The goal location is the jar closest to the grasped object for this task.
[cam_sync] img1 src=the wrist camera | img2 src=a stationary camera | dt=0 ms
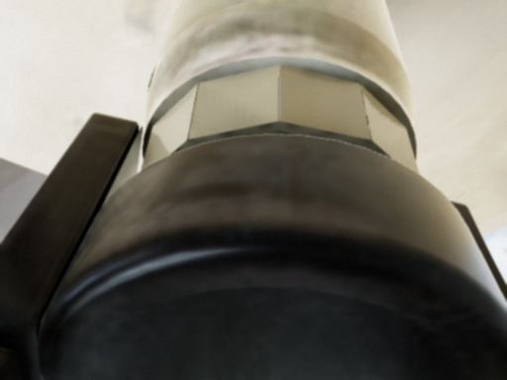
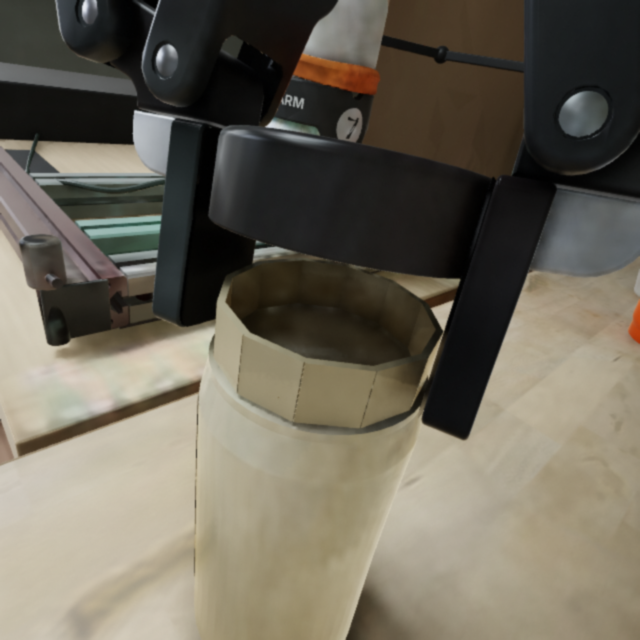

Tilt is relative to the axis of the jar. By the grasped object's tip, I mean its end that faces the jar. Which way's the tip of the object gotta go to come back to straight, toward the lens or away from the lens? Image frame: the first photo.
Toward

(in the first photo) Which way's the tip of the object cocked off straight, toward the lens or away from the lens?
Away

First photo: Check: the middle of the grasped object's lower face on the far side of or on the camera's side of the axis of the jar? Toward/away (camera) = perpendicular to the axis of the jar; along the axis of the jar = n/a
Camera's side

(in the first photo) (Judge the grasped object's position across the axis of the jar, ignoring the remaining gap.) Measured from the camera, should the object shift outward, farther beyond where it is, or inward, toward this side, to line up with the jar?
Outward

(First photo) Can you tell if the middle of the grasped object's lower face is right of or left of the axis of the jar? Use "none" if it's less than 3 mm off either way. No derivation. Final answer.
none

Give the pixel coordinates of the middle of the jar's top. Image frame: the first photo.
(276, 232)

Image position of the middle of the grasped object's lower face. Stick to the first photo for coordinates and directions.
(275, 293)

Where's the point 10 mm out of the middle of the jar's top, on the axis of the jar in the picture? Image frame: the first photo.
(275, 292)

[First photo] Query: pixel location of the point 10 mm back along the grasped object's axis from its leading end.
(274, 364)

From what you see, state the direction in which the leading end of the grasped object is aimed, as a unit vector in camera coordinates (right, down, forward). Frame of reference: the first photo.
[0.05, -0.59, 0.80]

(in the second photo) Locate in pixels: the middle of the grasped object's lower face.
(343, 244)

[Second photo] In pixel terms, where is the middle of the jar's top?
(331, 302)

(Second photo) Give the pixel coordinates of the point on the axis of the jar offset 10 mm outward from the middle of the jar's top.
(341, 254)

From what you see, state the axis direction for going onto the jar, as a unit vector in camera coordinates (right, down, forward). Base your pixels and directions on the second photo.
[-0.17, 0.86, 0.49]

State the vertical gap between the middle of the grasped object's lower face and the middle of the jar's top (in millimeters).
11.2 mm

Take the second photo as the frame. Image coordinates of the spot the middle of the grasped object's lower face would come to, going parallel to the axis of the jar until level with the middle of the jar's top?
(332, 298)

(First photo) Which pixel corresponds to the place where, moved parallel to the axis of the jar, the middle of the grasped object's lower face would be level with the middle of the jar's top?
(275, 223)
